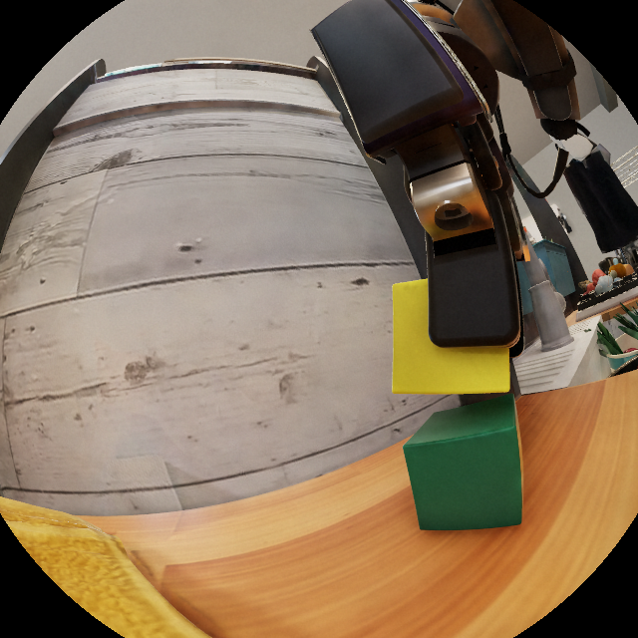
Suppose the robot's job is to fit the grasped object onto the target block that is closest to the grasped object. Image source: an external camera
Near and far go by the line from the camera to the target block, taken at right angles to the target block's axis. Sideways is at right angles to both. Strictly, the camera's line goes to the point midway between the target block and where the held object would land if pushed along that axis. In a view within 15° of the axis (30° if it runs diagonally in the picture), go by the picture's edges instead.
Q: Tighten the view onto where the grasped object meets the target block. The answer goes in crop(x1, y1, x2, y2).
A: crop(400, 290, 600, 490)
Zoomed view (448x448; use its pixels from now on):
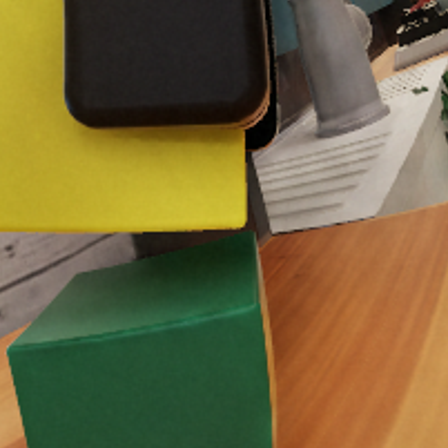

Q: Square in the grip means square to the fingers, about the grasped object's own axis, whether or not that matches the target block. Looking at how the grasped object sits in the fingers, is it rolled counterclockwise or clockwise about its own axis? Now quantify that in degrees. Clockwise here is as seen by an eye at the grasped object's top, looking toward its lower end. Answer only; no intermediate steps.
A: counterclockwise, 11 degrees

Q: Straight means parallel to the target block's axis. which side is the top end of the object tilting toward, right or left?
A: right

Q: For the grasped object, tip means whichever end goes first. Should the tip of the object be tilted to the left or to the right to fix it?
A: The tip should be tilted to the right.

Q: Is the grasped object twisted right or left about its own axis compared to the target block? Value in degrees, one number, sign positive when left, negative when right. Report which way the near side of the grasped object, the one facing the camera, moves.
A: -6

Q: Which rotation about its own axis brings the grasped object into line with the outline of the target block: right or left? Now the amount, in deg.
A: left, 6 degrees

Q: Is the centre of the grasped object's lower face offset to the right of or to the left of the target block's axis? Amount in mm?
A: left, 1 mm

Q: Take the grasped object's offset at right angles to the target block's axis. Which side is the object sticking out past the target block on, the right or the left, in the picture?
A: left

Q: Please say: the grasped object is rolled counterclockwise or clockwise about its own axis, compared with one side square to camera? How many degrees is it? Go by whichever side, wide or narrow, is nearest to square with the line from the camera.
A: clockwise, 6 degrees

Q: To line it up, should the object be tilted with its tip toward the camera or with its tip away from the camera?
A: Tilt it 10° with its tip away from the camera.

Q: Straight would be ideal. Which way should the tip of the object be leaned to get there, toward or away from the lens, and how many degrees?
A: Away from the lens, 10°
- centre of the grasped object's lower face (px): [123, 229]
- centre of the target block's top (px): [147, 285]
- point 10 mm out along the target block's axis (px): [130, 211]
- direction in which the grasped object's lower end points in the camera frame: [-0.06, 0.97, -0.25]
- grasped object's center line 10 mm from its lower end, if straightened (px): [104, 154]
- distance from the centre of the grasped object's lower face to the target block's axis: 2 mm
